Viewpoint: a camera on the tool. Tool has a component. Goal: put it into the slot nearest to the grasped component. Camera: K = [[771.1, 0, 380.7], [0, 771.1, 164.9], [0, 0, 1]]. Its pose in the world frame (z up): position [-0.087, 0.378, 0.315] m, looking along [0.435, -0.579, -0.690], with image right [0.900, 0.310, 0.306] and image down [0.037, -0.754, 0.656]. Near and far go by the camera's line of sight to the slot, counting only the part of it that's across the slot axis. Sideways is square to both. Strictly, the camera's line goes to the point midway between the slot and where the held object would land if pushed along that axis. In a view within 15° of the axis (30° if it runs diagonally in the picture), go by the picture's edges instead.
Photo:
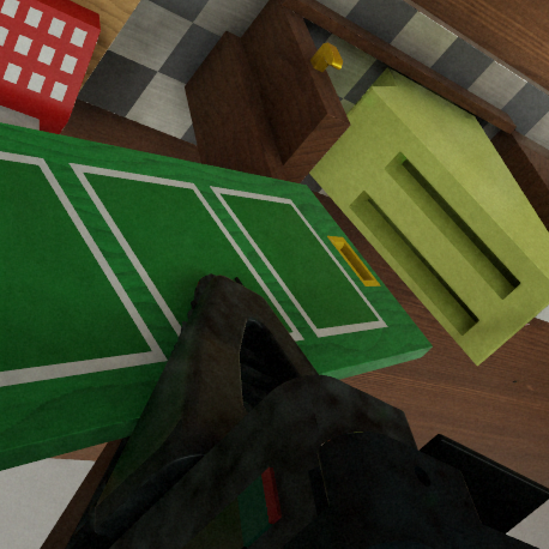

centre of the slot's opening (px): (450,224)
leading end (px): (360,267)
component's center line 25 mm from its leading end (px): (326,266)
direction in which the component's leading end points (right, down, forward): [0.41, 0.13, 0.90]
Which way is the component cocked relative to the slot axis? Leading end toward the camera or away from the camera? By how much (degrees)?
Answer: away, 6 deg
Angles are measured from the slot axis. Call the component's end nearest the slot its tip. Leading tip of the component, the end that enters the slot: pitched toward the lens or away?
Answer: Away
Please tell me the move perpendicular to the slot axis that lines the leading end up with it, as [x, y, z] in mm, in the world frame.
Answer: [1.1, 1.0, 0.9]
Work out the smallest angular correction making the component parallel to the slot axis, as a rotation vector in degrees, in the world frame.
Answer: [8, 7, 8]
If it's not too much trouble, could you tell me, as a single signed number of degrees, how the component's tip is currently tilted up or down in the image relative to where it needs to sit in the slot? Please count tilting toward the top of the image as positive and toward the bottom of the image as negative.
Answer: -12°
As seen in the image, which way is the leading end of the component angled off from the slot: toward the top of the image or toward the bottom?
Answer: bottom
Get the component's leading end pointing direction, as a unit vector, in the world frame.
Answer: [0.77, -0.49, -0.41]
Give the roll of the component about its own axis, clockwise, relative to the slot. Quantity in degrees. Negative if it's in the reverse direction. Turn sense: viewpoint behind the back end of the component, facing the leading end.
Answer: -1
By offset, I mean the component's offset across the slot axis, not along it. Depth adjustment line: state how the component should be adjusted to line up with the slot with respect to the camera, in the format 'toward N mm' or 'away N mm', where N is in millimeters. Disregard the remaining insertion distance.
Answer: toward 1.6 mm
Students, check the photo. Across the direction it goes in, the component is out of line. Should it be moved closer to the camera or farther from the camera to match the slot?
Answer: Closer
